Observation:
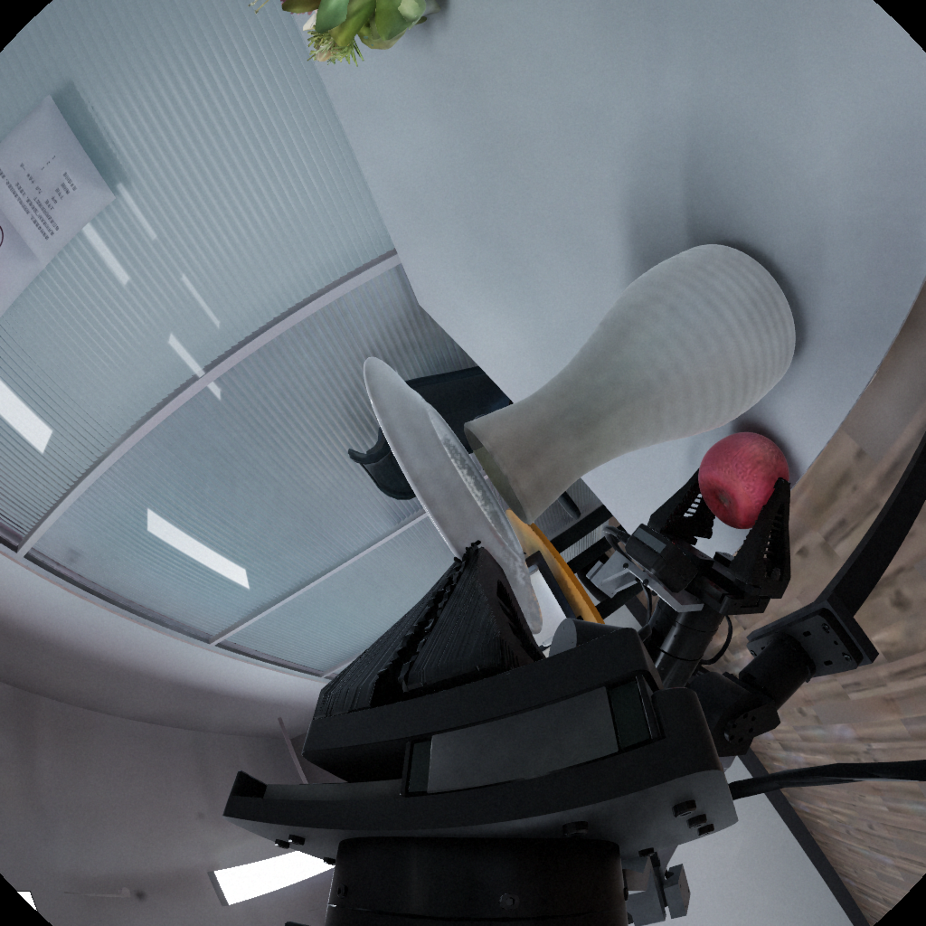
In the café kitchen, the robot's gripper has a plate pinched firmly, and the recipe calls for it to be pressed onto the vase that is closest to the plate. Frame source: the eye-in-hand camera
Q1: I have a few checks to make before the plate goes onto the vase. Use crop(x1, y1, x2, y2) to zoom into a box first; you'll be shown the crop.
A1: crop(360, 370, 590, 600)
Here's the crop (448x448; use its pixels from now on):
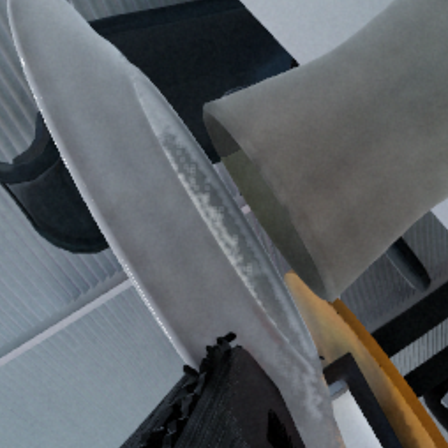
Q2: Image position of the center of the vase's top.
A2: (264, 205)
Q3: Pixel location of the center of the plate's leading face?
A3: (228, 217)
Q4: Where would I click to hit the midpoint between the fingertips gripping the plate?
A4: (238, 372)
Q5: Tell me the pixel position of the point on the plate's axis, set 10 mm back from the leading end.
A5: (194, 237)
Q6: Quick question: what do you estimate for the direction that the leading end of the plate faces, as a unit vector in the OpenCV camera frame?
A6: [0.84, -0.53, -0.11]
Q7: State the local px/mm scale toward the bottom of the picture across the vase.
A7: 4.0
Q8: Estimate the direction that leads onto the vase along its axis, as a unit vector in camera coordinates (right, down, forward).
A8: [0.84, -0.54, 0.08]
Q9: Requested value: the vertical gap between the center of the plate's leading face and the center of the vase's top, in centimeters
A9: 0.91 cm
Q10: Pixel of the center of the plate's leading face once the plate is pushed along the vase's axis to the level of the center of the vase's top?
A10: (258, 197)
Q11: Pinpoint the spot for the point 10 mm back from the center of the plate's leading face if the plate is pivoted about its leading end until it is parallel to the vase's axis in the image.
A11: (194, 238)
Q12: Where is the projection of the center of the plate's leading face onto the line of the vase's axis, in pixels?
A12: (234, 225)
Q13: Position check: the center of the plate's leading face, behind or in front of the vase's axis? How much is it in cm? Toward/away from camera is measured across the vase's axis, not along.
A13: Hard to tell from this view: somewhere between 0.80 cm in front and 0.70 cm behind. I'd look again from closer, or from another side.
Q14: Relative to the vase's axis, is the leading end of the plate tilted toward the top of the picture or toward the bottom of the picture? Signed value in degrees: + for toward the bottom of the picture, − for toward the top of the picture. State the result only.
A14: 1
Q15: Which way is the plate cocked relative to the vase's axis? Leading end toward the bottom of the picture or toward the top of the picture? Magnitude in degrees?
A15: down, 1°
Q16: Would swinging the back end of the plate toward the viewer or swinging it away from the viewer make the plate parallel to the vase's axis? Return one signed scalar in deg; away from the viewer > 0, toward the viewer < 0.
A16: -10
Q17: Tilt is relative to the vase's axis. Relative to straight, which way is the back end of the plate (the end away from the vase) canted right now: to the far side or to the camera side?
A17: Far side
